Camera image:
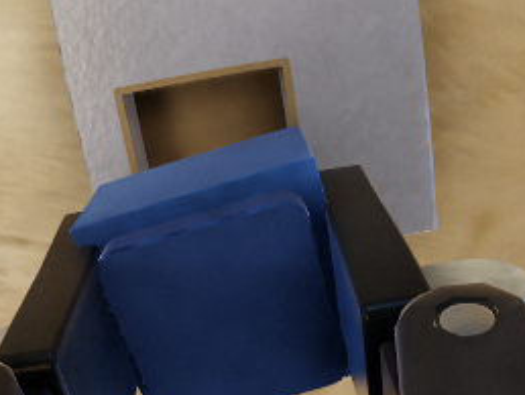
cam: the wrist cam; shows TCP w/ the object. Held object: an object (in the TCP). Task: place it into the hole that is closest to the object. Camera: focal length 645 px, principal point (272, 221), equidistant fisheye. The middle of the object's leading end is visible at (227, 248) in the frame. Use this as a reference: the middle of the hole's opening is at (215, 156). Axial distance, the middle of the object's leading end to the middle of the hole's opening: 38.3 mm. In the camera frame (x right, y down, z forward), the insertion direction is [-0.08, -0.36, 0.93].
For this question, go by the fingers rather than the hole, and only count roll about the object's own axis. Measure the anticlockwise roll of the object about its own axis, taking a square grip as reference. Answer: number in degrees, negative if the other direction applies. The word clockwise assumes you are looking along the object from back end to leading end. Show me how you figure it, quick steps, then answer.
Across its leading end, its midline runs from (133, 275) to (325, 220)
Square in the fingers, that would run from (129, 265) to (327, 231)
So it's rolled about 7° anticlockwise
Final answer: +7
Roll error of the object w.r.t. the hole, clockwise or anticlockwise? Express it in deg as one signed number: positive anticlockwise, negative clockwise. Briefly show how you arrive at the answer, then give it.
Across its leading end, its midline runs from (133, 275) to (325, 220)
Matched to the hole, that would run from (129, 264) to (328, 232)
So it's rolled about 7° anticlockwise
Final answer: +7
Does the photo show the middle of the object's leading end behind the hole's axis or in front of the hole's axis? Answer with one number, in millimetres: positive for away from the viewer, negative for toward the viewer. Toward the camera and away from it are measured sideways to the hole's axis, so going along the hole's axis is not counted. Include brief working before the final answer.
Leading end at (227, 248), hole at (215, 156)
Gap along the axis ≈ 38.3 mm
Pushed straight in, it lands at (225, 175)
Its miss has a component of 18.9 px away from the viewer
Scale that way ≈ 4.55 px/mm
Offset = 18.9 / 4.55 = 4.2 mm
Final answer: +4.2
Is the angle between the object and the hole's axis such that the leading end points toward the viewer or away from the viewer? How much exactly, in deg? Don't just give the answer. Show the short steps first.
If it were straight, the object would be seen about 24° from end-on
It's seen about 23° from end-on
Its back end leans 24 - 23 = 1° toward the viewer, so its leading end points away from the viewer
Final answer: 1° away
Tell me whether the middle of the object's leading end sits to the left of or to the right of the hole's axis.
right
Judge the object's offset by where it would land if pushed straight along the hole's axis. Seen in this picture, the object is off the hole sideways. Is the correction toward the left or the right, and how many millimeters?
Toward the left, 2.1 mm
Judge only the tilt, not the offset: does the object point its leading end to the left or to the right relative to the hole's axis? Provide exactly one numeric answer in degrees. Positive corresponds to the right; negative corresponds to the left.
+1
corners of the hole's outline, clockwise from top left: (121, 94), (282, 65), (304, 216), (155, 242)
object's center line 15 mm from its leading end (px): (227, 291)
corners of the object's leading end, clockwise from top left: (97, 185), (298, 124), (348, 306), (167, 356)
